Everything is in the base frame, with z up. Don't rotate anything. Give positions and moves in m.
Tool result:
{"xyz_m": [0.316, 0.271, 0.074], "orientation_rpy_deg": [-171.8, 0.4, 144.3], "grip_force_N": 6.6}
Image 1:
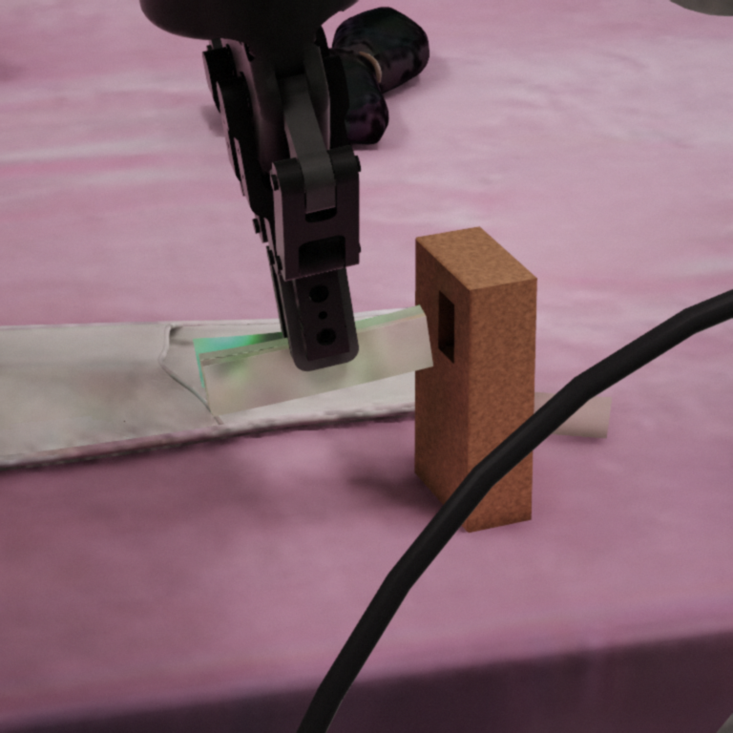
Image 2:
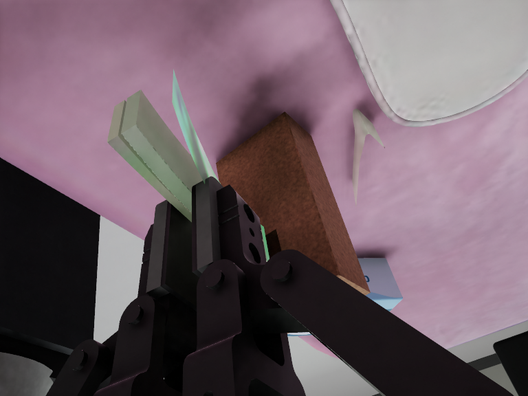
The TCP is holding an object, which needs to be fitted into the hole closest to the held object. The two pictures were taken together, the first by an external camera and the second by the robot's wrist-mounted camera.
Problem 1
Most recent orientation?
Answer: [-171.8, 0.4, 144.3]
